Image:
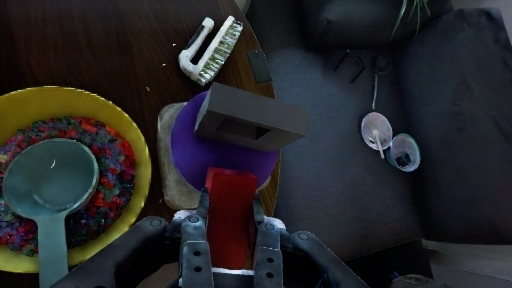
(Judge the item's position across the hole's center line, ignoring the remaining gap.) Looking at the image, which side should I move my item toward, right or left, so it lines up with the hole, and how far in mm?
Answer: Right, 2 mm
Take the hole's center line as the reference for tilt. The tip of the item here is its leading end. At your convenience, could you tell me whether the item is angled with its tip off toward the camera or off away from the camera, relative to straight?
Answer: Toward
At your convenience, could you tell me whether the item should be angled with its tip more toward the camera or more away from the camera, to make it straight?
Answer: Away
